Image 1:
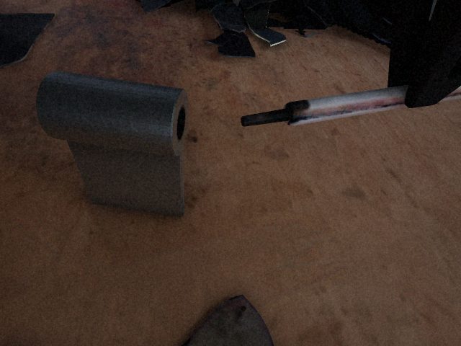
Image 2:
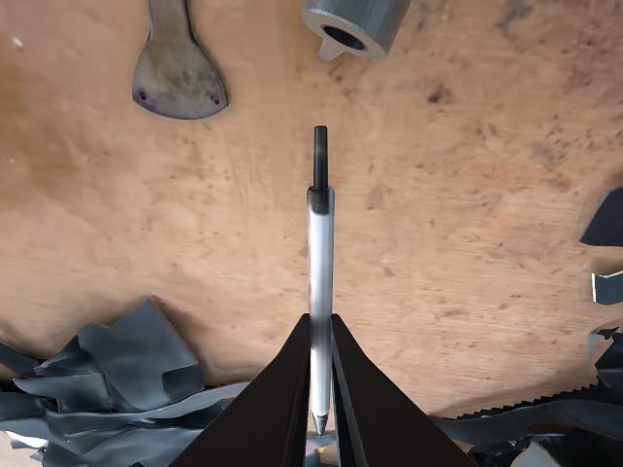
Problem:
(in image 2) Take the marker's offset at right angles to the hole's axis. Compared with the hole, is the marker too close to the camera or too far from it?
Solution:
Too close
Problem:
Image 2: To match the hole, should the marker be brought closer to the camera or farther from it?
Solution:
Farther
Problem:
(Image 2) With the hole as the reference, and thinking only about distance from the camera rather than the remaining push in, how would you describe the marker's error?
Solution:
Closer to the camera than the target
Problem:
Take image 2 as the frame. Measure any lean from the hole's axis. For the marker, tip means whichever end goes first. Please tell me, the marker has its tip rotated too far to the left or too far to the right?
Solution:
Too far to the left.
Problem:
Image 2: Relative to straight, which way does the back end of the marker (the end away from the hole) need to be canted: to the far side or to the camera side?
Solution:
Far side
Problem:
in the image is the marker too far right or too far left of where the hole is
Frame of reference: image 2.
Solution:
too far right
